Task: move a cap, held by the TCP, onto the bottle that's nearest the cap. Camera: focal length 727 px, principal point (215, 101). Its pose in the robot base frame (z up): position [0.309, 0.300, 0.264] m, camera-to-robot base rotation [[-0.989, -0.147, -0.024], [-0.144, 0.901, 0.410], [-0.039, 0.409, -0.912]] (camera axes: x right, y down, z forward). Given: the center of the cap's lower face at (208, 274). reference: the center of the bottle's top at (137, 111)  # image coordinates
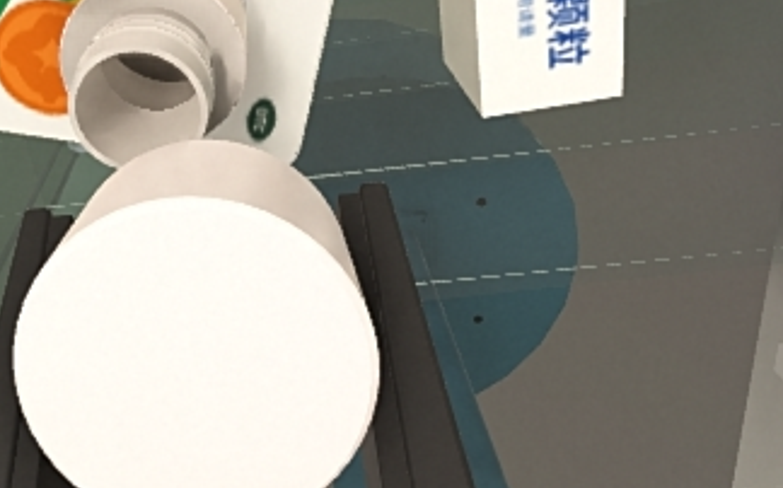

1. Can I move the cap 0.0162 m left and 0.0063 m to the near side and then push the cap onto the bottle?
Not yet. Swing the cap's rear end 3.4° right and 13.0° to the far side, pivoting on its leading end. Then make that move, and push it straight on.
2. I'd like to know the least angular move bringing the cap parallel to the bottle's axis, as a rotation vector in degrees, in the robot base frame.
[-13, -3, 0]
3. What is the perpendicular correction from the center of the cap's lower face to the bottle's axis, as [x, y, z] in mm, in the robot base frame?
[15.9, -7.0, 0.0]
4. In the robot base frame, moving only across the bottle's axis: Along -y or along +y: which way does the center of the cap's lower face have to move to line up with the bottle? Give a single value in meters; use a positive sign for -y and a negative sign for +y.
0.0070
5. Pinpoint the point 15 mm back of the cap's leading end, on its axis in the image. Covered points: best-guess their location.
(201, 325)
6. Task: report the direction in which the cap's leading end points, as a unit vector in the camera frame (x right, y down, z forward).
[0.05, -0.19, 0.98]
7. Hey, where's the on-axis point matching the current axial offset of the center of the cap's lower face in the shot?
(103, 218)
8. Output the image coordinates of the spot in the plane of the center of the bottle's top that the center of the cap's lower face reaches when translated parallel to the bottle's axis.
(217, 156)
